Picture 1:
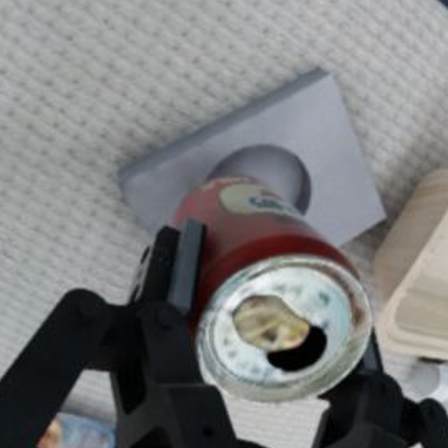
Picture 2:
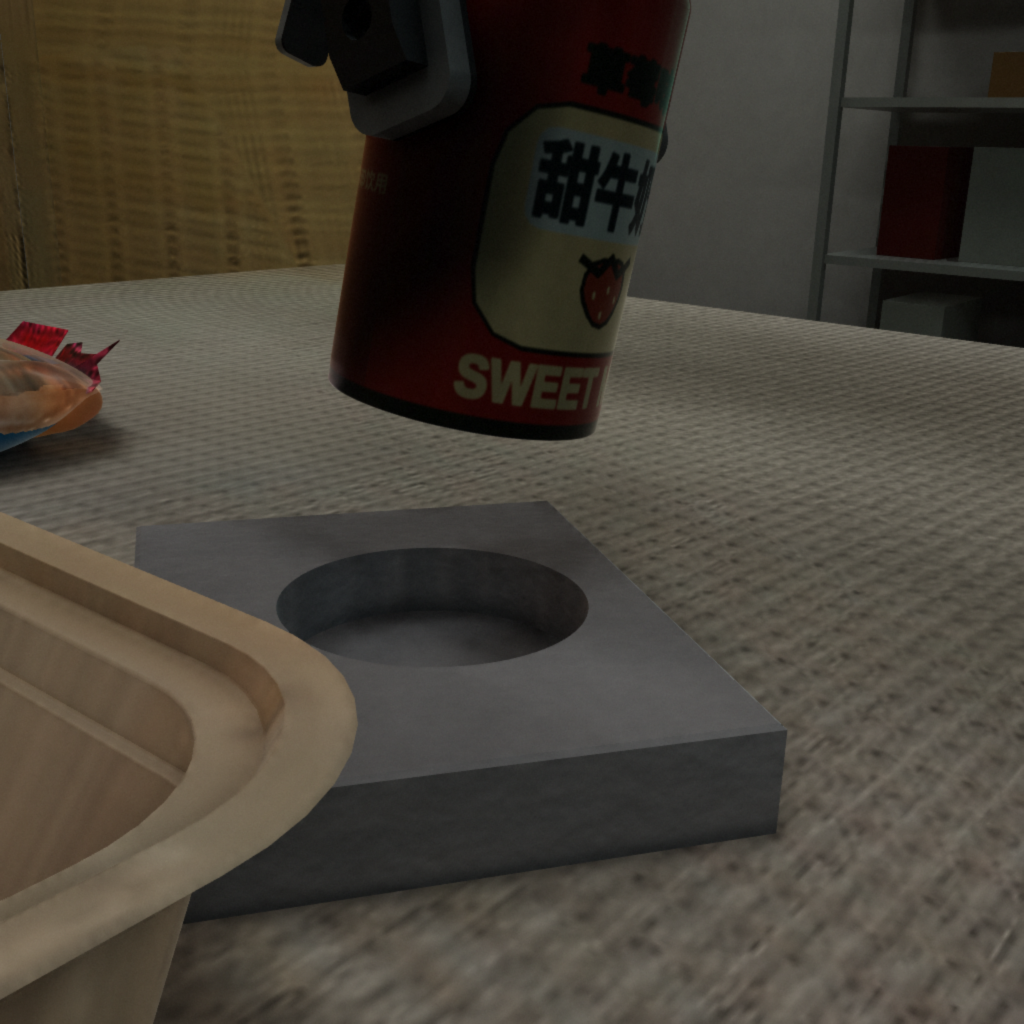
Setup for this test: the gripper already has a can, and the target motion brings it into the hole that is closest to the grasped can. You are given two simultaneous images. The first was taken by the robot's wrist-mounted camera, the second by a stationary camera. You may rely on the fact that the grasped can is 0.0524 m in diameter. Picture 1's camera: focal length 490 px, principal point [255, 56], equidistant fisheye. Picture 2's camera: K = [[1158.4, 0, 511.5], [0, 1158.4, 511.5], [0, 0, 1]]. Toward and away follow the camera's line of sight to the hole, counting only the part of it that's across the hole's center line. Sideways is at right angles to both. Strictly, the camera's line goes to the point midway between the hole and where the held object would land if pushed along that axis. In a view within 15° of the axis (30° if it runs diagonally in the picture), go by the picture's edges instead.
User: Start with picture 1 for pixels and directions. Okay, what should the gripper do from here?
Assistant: Swing the can's back end 10.1° farther from the camera, pivoting on its leading end. Move the can 18 mm right and 10 mm farther from the camera. Then slide it straight in.
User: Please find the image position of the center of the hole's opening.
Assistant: [257, 198]
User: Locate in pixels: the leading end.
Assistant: [232, 232]
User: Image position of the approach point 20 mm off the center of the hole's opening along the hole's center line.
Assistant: [269, 216]
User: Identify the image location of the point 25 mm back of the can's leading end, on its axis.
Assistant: [243, 254]
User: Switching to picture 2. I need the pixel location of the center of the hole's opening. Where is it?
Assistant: [433, 599]
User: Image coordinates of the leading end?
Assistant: [462, 403]
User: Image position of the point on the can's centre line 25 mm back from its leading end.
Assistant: [487, 274]
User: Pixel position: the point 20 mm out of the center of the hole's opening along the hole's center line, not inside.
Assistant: [434, 496]
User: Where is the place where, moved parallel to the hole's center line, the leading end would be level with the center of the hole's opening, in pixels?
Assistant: [460, 562]
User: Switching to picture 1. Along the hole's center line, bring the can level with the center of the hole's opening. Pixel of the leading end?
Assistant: [216, 200]
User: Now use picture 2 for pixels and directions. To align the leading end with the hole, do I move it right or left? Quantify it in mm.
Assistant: 5 mm left
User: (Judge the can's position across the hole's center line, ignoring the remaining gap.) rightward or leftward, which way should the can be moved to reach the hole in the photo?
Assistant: leftward
